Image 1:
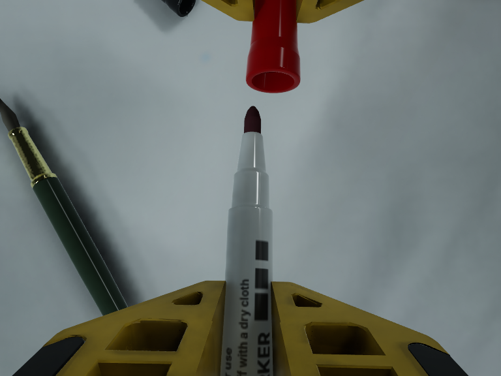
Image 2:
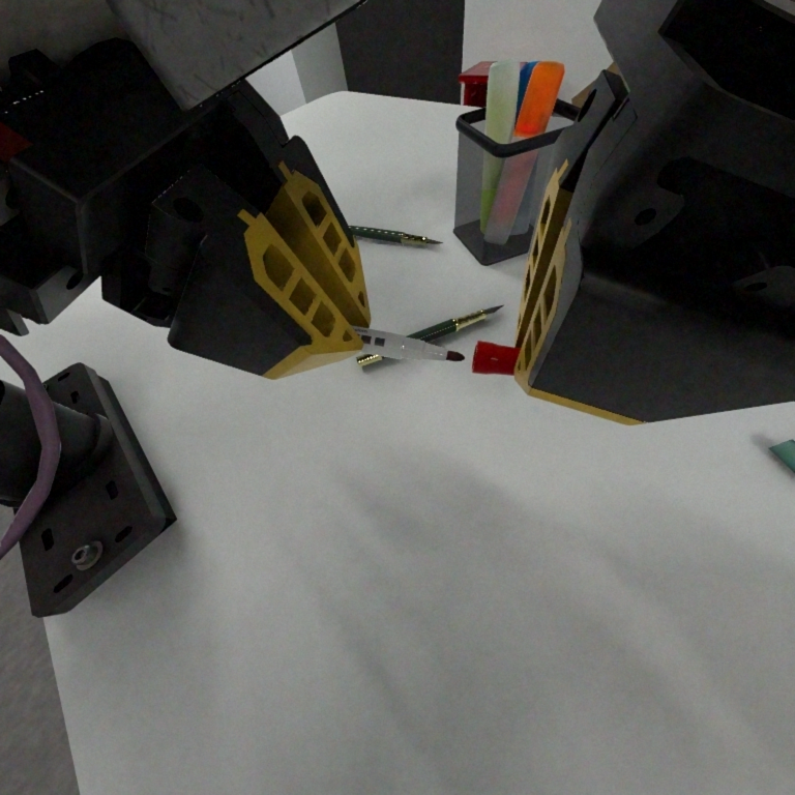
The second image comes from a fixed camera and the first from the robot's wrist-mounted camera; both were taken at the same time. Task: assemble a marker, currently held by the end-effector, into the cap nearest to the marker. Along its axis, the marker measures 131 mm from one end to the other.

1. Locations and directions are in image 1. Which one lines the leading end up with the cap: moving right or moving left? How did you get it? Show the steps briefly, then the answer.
Leading end at (252, 106), cap at (272, 82)
Gap along the axis ≈ 3.5 mm
Pushed straight in, it lands at (253, 94)
Its miss has a component of 18.8 px left
Scale that way ≈ 3.79 px/mm
Offset = 18.8 / 3.79 = 5.0 mm
Answer: Right
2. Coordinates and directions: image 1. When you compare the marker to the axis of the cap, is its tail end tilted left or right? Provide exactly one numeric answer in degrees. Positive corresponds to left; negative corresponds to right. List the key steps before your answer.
Leading end at (252, 106)
50 mm back along its center line: (248, 297)
If it were straight, that would be at (244, 296)
The difference has a component of 4.7 px right
At about 4.13 px/mm, that's 4.7 / 4.13 = 1.1 mm
Its tail end leans asin(1.1 / 50) = 1° that way, so its leading end points left
Answer: -1
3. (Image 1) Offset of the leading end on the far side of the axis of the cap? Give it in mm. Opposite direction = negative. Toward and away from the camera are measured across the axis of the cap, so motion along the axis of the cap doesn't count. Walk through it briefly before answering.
Image 1: leading end at (252, 106), cap at (272, 82)
Image 2: leading end at (464, 358), cap at (474, 356)
Let g be the gap along the axis, d the offset away from image 1's camera, and s the offset to the right in image 1
s ≈ -5.0 mm
In image 1 it looks 6.5 mm out along the axis: 0.9 g + 0.43 d + 0.01 s = 6.5
In image 2 it looks 1.2 mm across the axis (down is positive): 0.63 d + 0.78 s = 1.2
Solving: g = 3.4 mm, d = 8.1 mm
Answer: 8.1
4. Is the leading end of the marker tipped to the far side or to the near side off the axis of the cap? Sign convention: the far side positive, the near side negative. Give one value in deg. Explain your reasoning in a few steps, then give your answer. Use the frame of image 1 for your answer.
If it were straight, the marker would be seen about 68° from end-on
It's seen about 62° from end-on
Its tail end leans 68 - 62 = 6° to the near side, so its leading end points to the far side
Answer: 6
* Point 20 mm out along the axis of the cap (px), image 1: (270, 158)
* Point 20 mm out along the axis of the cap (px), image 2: (428, 350)
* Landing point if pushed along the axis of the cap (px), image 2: (472, 359)
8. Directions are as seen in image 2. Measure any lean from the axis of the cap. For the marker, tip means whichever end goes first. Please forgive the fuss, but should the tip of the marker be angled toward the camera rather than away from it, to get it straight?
Yes
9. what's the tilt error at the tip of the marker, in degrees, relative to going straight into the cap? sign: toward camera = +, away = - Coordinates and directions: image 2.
-5°
